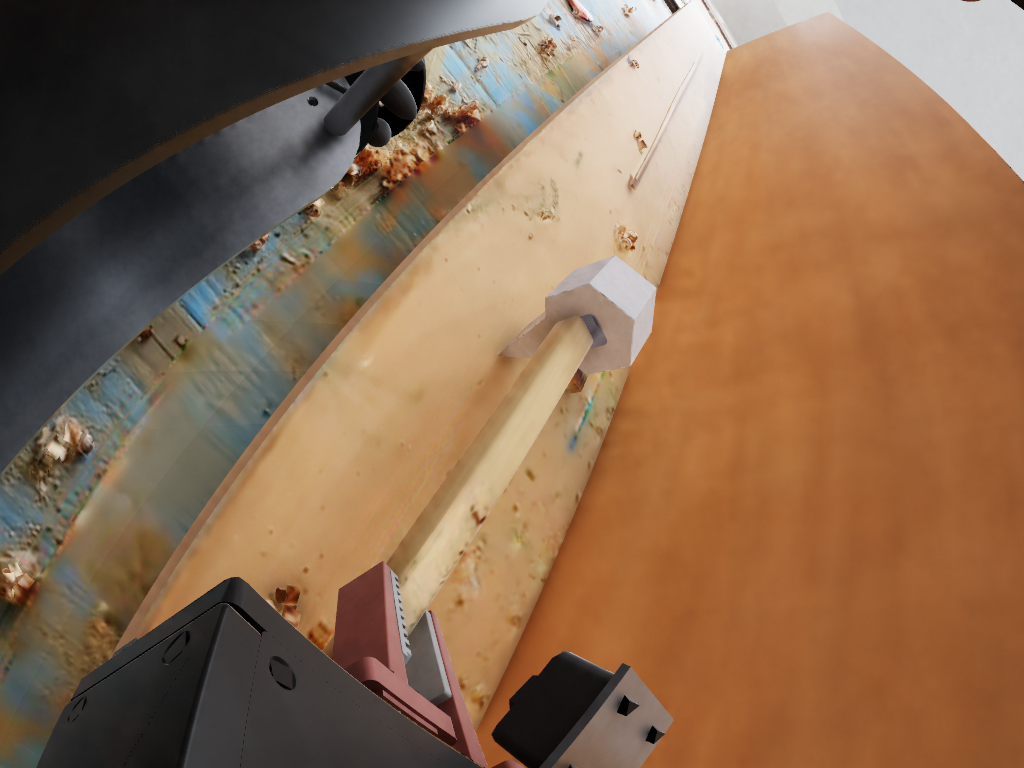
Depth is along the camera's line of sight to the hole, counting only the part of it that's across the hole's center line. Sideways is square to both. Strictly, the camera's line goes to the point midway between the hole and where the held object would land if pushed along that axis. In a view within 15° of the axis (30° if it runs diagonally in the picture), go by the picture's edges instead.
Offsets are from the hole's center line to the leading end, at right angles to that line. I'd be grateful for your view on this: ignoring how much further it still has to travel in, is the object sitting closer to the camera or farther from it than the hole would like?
farther
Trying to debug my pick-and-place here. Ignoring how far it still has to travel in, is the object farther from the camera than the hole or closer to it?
Farther
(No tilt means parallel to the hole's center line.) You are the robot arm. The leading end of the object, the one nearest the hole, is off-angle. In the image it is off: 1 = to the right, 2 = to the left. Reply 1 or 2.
2
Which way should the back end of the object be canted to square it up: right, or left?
It should be canted left.
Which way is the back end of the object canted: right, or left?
It's canted right.
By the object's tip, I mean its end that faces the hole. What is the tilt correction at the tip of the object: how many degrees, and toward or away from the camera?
5° toward the camera
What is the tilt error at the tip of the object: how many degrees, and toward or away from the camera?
5° away from the camera
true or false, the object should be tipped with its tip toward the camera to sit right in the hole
true
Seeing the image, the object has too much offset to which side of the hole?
The left
